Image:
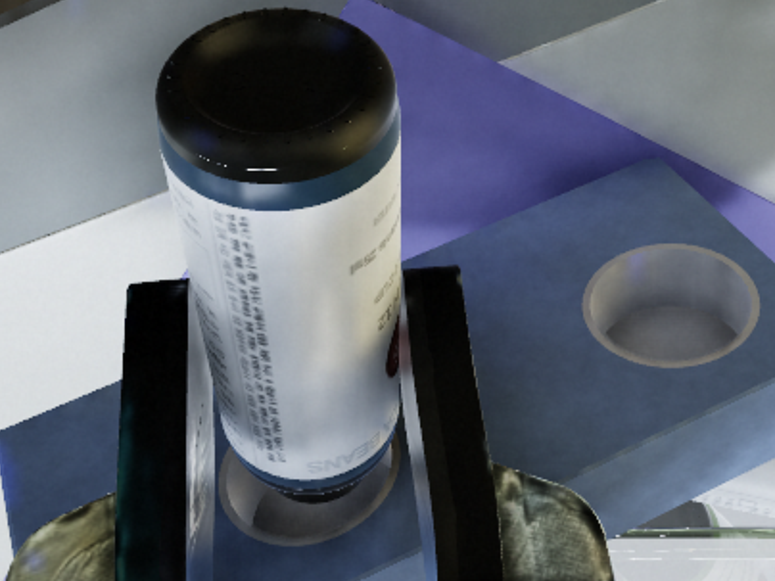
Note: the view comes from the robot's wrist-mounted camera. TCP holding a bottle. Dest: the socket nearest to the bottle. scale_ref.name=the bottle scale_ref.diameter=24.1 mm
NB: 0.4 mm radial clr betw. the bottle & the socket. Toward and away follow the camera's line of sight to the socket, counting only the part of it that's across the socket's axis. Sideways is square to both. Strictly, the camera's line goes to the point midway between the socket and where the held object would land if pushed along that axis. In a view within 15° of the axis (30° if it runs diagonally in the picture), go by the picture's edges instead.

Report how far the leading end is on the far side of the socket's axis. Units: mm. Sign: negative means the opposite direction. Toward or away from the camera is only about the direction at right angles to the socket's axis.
-1.2

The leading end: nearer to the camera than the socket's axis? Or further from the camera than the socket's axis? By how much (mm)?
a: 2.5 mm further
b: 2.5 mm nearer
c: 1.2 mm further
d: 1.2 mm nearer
d

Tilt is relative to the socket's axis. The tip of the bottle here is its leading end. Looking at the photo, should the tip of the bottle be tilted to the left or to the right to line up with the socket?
To the right.

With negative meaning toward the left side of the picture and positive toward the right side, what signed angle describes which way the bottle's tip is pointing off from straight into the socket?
-8°

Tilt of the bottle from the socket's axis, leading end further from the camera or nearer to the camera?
Further

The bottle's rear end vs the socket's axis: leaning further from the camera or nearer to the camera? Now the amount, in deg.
Nearer, 10°

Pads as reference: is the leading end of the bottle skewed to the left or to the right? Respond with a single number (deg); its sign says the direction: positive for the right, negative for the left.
0

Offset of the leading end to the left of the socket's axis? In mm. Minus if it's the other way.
-1.5

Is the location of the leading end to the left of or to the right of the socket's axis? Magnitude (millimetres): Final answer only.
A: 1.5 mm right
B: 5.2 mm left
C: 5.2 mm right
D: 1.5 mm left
A
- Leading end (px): (316, 453)
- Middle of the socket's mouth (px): (308, 464)
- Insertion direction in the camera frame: [0.17, 0.72, 0.67]
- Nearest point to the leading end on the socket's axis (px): (303, 452)
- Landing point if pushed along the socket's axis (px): (320, 466)
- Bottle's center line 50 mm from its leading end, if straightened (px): (215, 188)
